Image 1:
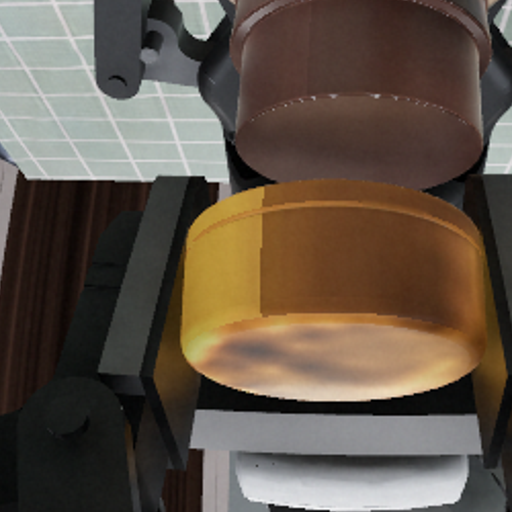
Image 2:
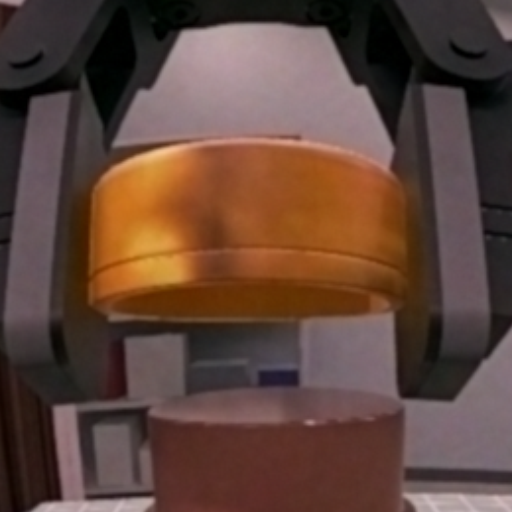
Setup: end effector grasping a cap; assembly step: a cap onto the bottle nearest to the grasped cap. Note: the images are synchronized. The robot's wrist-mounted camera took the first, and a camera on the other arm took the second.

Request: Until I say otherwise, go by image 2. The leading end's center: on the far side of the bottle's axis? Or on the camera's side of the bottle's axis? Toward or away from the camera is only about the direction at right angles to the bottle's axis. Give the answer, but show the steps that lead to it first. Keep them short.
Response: Image 2: leading end at (248, 304), bottle at (275, 400)
Image 1: leading end at (333, 250), bottle at (358, 153)
Let g be the gap along the axis, d the offset away from image 2's camera, and s the offset to the right in image 2
s ≈ -3.3 mm
In image 2 it looks 12.7 mm out along the axis: 0.99 g + 0.13 d = 12.7
In image 1 it looks 13.2 mm out along the axis: 0.91 g - 0.41 d - 0.01 s = 13.2
Solving: g = 13.2 mm, d = -2.8 mm
Answer: camera's side
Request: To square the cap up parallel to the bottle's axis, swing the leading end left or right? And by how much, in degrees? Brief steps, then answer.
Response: Leading end at (248, 304)
10 mm back along its center line: (248, 230)
If it were straight, that would be at (246, 229)
The difference has a component of 1.5 px right
At about 8.02 px/mm, that's 1.5 / 8.02 = 0.2 mm
Its rear end leans asin(0.2 / 10) = 1° that way, so its leading end points left
Answer: right, 1°
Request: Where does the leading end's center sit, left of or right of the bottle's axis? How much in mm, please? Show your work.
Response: Leading end at (248, 304), bottle at (275, 400)
Gap along the axis ≈ 13.2 mm
Pushed straight on, it lands at (250, 403)
Its miss has a component of 25.2 px left
Scale that way ≈ 7.6 px/mm
Offset = 25.2 / 7.6 = 3.3 mm
Answer: left, 3.3 mm
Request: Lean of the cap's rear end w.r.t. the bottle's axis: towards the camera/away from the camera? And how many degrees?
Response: away, 8°
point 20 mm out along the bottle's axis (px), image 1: (357, 294)
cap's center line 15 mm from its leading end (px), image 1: (333, 356)
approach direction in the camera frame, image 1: [0.00, -0.89, 0.45]
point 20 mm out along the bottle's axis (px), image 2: (273, 253)
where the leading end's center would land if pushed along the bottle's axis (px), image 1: (335, 161)
